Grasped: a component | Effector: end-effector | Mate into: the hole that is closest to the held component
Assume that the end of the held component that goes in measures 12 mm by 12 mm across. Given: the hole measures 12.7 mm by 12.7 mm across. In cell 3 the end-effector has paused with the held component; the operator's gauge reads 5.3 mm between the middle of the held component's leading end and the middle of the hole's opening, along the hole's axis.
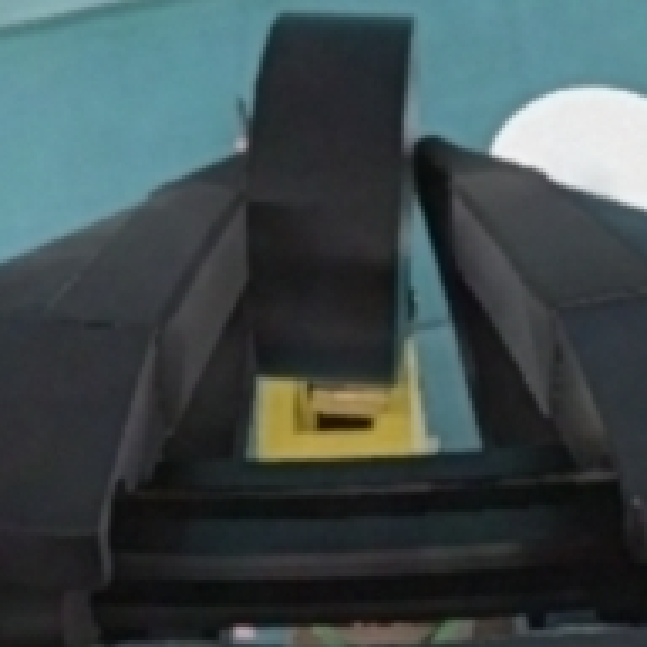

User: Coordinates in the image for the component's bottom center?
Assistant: (354, 389)

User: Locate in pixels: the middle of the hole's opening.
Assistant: (335, 396)

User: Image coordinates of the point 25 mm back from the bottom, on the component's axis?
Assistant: (349, 306)

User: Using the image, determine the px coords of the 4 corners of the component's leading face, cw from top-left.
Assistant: (325, 360), (389, 364), (384, 420), (318, 415)

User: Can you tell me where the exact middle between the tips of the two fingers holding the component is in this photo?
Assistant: (348, 148)

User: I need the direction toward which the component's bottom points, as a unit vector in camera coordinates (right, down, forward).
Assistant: [0.05, 0.74, 0.67]

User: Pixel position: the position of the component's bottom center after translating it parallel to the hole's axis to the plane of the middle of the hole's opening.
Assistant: (357, 403)

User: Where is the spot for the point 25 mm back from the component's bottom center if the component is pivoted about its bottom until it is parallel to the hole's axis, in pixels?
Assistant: (336, 318)

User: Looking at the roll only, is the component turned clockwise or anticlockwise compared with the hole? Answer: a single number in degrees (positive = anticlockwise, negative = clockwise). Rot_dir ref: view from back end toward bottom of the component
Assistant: -5

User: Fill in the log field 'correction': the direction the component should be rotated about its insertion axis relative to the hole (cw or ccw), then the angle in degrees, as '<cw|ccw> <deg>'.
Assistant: ccw 5

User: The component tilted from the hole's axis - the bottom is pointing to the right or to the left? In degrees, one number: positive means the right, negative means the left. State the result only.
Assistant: -5

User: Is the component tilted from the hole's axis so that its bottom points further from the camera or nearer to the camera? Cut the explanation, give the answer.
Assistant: nearer

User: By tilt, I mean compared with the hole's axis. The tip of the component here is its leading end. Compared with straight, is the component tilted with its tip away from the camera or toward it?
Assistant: It's tilted with its tip toward the camera.

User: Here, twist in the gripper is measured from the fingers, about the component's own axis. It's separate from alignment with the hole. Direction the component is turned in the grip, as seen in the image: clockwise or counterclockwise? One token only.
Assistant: clockwise

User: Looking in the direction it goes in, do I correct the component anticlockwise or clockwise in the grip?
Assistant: anticlockwise

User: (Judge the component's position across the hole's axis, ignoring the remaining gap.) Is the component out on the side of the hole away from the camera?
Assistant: No
